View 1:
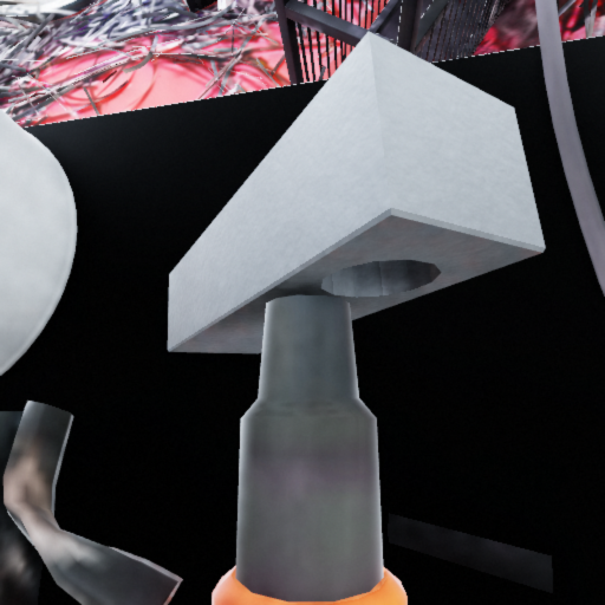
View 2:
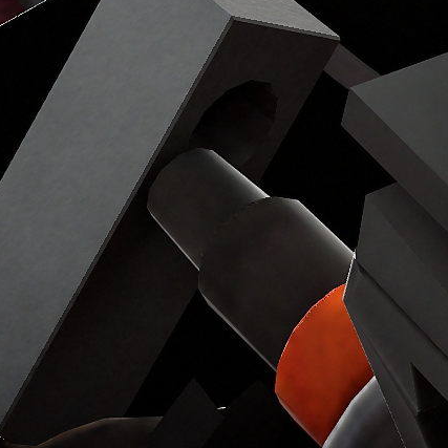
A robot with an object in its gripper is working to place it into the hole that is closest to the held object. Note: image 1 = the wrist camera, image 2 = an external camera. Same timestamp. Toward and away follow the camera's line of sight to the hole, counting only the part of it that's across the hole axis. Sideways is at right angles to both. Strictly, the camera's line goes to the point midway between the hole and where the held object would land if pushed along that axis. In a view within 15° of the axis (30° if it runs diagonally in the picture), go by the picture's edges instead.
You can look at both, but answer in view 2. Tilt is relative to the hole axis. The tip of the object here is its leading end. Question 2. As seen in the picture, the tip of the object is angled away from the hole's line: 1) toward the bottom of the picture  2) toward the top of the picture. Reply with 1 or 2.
2

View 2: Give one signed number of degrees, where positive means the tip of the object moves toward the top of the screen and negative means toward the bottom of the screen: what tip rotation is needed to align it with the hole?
-3

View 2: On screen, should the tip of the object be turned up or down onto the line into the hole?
down

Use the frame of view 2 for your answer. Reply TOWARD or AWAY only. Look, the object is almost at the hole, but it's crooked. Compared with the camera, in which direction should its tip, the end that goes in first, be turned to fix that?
TOWARD

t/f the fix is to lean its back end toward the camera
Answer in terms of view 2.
false

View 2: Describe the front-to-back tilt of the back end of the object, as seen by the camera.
Leaning toward the camera

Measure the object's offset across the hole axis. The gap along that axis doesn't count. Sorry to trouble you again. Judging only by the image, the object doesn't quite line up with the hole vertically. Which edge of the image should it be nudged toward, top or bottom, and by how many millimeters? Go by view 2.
Top, 11 mm

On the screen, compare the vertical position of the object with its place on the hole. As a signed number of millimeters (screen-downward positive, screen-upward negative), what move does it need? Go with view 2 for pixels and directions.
-11 mm

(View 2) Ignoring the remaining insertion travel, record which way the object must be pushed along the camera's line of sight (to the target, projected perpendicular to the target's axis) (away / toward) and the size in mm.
Away, 4 mm

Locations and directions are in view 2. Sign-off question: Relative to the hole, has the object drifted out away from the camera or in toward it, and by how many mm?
In toward the camera, 4 mm

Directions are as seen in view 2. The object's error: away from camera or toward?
Toward the camera.
